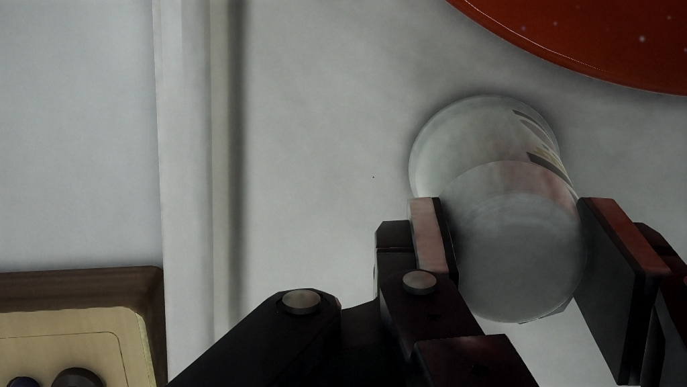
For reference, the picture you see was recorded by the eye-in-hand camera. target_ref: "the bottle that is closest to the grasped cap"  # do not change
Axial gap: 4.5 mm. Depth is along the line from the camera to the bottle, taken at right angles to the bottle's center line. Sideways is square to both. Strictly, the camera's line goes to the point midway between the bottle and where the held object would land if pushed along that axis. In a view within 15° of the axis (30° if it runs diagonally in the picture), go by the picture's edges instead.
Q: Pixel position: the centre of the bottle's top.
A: (527, 273)
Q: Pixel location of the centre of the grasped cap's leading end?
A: (502, 231)
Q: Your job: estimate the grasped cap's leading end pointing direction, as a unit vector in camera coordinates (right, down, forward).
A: [0.01, -0.38, 0.92]
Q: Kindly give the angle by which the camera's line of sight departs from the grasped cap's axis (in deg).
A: 27
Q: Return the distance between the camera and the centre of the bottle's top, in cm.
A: 18.4 cm
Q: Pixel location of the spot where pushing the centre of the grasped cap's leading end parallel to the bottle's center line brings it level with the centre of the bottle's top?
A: (498, 222)
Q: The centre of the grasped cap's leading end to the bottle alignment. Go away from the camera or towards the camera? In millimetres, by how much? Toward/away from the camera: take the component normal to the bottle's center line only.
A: 14.4 mm away
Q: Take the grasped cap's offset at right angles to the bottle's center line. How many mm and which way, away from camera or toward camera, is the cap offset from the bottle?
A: 14.4 mm toward the camera.
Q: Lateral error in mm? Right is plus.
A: -1.7 mm
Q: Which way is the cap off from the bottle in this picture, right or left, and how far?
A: Left, 1.7 mm
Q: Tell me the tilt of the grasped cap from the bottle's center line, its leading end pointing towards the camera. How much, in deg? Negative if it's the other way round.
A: 0
